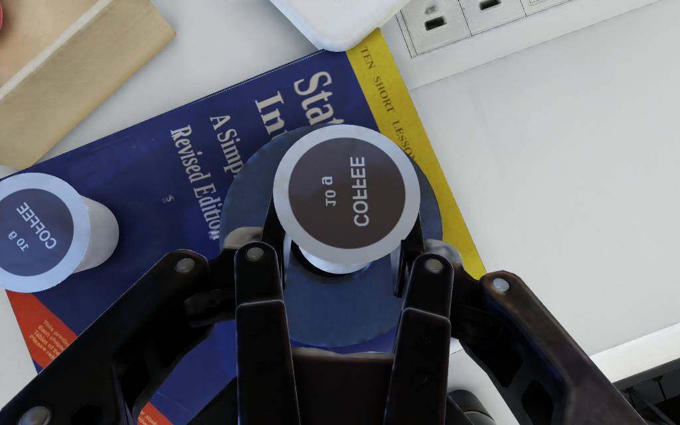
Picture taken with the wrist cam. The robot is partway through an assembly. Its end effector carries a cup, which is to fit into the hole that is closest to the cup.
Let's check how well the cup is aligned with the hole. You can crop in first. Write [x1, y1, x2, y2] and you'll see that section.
[220, 160, 430, 370]
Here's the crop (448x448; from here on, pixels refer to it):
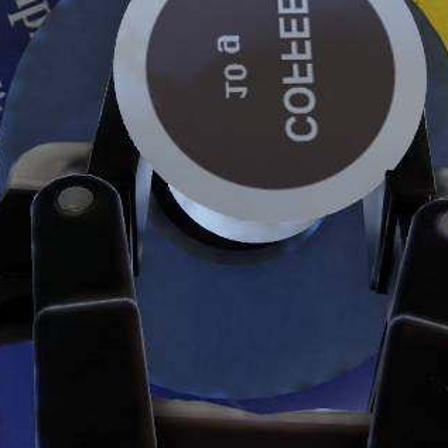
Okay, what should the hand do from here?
Tilt the cup's rear end 3° left and 16° toward the bottom of the picture, pivoting on its leading end. Shift the cup 3.9 mm left. Then slide it straight in.
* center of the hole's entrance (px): (236, 157)
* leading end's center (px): (255, 149)
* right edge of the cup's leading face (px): (348, 151)
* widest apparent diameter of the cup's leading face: 188 px
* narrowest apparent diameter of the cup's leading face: 181 px
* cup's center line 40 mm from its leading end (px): (268, 81)
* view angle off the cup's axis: 16°
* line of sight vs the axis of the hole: 1°
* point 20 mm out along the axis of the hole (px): (234, 158)
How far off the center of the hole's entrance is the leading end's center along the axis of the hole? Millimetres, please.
Can't tell exactly from nearly end-on: roughly 4 to 25 mm. A side view would help.
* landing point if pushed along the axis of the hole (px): (254, 149)
